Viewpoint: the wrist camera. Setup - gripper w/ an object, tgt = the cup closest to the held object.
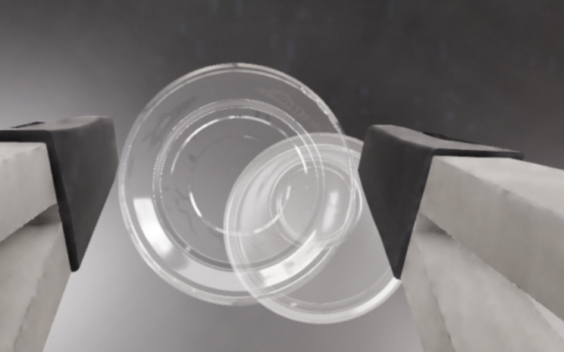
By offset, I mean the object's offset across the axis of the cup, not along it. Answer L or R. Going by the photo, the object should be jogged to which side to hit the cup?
R

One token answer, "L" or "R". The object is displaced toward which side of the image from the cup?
L

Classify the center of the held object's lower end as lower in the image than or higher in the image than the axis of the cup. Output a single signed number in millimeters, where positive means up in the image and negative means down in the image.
12

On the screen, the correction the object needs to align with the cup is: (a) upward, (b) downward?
(b) downward

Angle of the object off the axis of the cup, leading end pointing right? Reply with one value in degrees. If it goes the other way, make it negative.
-7

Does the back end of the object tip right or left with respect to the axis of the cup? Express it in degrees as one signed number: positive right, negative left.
7

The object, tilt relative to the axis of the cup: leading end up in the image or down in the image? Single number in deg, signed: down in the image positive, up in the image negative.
8

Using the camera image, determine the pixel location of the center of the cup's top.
(320, 231)

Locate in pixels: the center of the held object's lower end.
(239, 184)

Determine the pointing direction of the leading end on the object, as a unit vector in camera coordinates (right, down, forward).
[-0.08, 0.00, 1.00]

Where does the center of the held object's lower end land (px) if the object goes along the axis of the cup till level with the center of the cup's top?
(244, 176)
